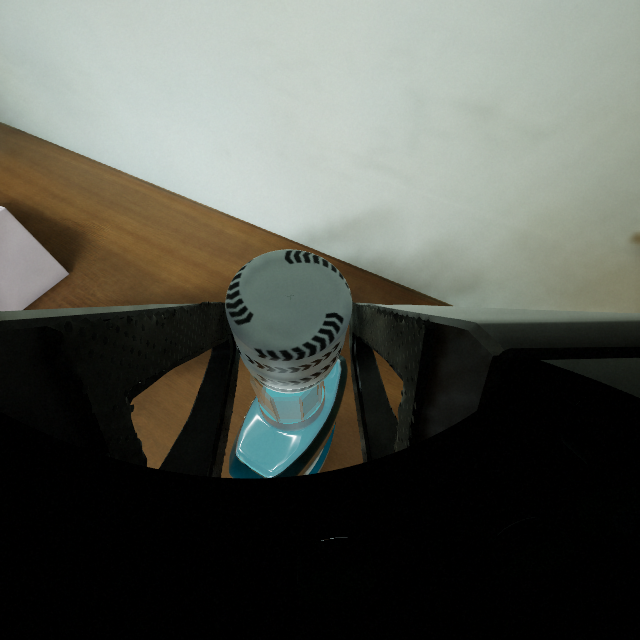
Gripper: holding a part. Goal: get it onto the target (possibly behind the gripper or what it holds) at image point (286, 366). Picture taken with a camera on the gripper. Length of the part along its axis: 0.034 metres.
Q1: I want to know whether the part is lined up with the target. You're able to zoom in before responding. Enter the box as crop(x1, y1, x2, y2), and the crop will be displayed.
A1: crop(210, 220, 420, 430)
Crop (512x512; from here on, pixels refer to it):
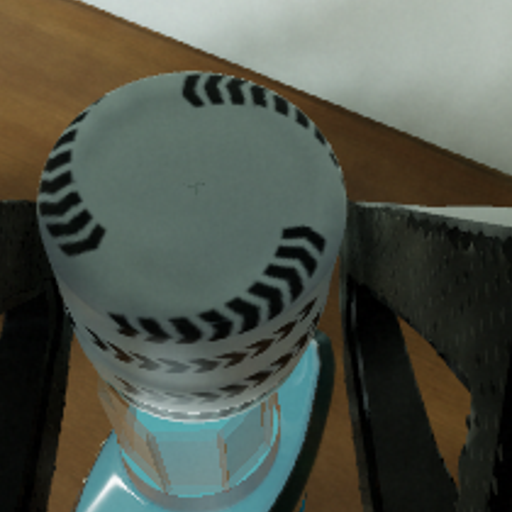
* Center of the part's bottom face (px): (197, 310)
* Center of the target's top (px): (187, 356)
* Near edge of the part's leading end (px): (214, 422)
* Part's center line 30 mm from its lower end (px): (195, 204)
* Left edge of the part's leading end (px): (82, 327)
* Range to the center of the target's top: 9.8 cm
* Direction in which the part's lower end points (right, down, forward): [-0.08, 0.45, 0.89]
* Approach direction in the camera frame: [-0.02, 0.58, 0.81]
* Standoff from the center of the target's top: 3.6 mm
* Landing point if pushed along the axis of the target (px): (199, 322)
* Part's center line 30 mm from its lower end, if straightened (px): (179, 170)

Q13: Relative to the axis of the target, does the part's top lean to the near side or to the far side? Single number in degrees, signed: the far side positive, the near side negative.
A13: -9

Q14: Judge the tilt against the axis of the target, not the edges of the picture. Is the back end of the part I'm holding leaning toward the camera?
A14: Yes.

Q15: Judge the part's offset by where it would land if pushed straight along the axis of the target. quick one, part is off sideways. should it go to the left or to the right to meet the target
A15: to the left

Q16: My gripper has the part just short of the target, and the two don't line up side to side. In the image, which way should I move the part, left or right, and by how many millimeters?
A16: Left, 2.5 mm

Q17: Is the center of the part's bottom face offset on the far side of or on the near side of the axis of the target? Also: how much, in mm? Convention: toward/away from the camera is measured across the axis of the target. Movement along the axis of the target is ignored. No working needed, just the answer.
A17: Far side, 5.2 mm

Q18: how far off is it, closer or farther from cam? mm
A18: farther, 5.2 mm

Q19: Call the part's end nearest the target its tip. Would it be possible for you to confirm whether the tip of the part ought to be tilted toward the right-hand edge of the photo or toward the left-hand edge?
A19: It ought to be tilted toward the right-hand edge.

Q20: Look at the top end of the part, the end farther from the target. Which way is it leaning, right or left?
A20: Right
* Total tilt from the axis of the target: 9 degrees
